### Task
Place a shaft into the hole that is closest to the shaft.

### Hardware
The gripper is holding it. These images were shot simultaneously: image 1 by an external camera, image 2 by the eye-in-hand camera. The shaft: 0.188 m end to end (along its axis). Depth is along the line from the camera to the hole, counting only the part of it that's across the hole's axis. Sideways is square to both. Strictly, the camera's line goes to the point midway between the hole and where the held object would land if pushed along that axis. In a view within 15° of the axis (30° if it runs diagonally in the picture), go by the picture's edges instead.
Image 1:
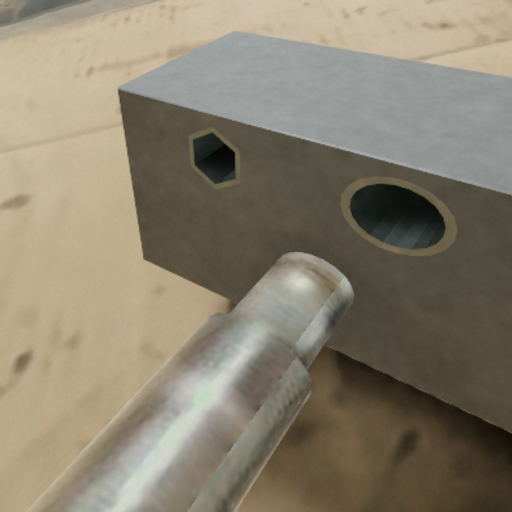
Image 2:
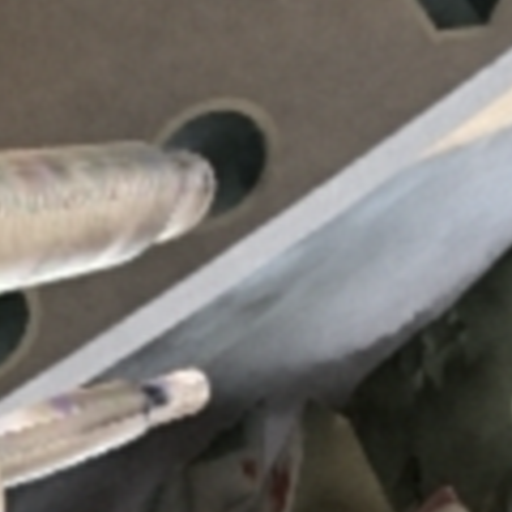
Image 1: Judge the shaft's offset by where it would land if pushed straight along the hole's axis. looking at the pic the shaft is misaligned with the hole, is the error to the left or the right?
to the left

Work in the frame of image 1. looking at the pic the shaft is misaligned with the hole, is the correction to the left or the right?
to the right

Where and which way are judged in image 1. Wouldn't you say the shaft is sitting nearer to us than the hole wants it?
Yes

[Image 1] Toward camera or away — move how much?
2.7 mm away from the camera.
